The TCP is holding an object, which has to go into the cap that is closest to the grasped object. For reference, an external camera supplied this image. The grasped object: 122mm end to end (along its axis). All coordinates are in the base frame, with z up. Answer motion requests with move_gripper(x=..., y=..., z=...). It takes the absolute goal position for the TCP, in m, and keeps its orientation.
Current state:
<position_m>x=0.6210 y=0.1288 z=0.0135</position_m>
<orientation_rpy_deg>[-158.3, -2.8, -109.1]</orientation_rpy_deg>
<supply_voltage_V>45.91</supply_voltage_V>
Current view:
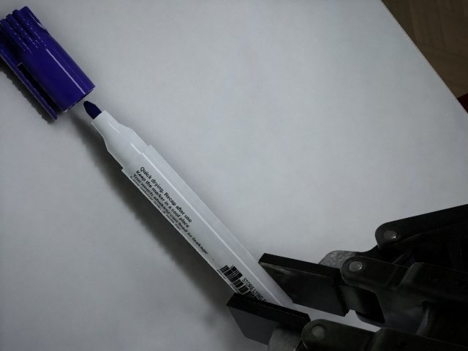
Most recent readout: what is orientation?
[-158.3, -2.8, -109.1]
